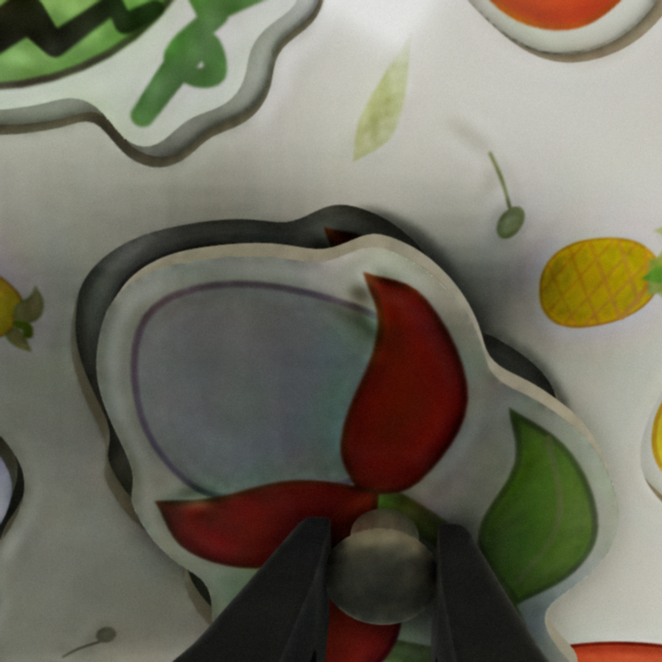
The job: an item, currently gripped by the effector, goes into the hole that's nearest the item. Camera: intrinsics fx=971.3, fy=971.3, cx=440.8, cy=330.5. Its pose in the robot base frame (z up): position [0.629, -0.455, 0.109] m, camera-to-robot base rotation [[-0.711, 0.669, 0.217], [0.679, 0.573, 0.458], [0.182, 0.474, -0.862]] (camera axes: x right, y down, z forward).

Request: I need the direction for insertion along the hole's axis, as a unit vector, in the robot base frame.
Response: [0.00, 0.00, -1.00]
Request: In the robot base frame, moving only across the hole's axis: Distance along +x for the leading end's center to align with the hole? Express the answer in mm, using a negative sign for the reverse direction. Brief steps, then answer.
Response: Move right ≈ -3.3 mm, along [-0.79, 0.61, 0.00]
Move farther from the camera ≈ -0.2 mm, along [0.61, 0.79, 0.00]
x: -3.3 × -0.79 + -0.2 × 0.61 = 2.5 mm
=> 2.5
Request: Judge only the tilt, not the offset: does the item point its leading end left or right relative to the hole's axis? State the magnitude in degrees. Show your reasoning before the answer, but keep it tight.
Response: Leading end at [377, 493]
10 mm back along its center line: [372, 546]
If it were straight, that would be at [388, 547]
The difference has a component of 15.4 px left
At about 8.87 px/mm, that's 15.4 / 8.87 = 1.7 mm
Its back end leans asin(1.7 / 10) = 10° that way, so its leading end points right
=> 10 deg right
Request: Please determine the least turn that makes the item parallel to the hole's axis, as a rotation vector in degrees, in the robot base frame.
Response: [-8, -6, 0]
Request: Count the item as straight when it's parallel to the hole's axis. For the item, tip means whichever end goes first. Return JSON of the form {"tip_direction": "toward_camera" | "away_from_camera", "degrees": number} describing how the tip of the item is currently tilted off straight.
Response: {"tip_direction": "away_from_camera", "degrees": 3}
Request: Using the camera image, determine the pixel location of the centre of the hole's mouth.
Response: [344, 458]
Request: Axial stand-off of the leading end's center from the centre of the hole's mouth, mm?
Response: 8.1 mm
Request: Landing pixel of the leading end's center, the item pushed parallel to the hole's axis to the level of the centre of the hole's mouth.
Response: [369, 454]
